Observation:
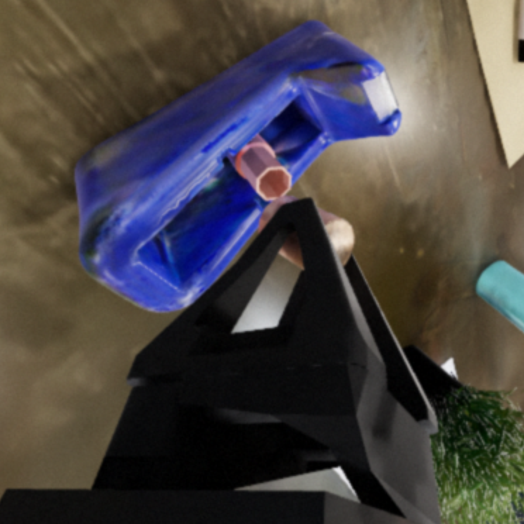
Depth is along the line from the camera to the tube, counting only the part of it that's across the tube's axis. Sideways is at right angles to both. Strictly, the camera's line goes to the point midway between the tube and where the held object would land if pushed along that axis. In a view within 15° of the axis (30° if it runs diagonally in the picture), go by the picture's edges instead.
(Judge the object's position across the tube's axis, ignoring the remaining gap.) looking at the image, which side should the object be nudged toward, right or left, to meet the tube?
right

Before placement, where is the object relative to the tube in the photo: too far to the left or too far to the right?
It's too far to the left.

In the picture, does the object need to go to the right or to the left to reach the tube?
It needs to go to the right.

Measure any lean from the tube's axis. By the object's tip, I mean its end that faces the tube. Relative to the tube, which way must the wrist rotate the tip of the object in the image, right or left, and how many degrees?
Right, 16 degrees

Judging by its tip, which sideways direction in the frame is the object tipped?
Left

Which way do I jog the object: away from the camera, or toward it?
toward

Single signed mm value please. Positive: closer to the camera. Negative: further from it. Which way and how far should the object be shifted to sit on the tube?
2.7
